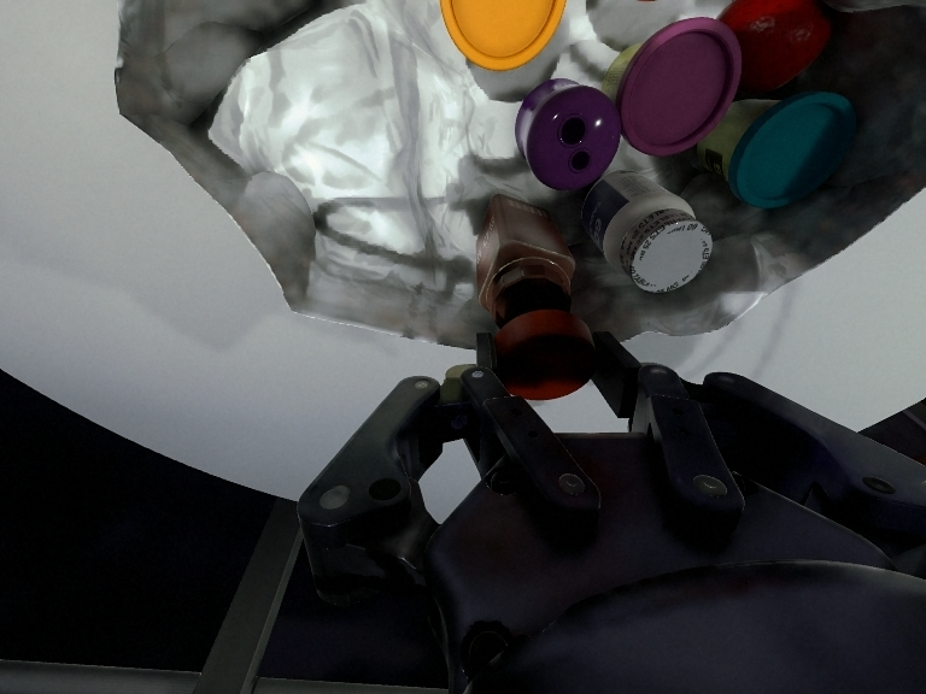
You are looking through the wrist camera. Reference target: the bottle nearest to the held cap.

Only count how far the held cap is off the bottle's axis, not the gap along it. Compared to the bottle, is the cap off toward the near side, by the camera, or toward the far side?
Toward the far side, 8 mm.

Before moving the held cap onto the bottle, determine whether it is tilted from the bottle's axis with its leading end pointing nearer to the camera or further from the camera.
Nearer

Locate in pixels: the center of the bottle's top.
(531, 310)

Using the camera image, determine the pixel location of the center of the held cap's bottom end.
(540, 347)

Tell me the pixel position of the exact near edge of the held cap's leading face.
(531, 310)

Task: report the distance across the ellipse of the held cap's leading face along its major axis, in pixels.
100

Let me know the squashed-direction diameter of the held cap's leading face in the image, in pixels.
69

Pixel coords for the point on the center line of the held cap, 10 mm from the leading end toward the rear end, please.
(544, 363)

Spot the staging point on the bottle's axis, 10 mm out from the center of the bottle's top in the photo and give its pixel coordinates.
(534, 322)

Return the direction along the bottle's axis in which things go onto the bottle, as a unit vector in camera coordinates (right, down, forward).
[0.01, -0.62, 0.78]

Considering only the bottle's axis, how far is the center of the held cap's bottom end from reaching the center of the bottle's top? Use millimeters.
19 mm

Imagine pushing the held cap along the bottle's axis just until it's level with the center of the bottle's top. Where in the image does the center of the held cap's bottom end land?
(534, 322)
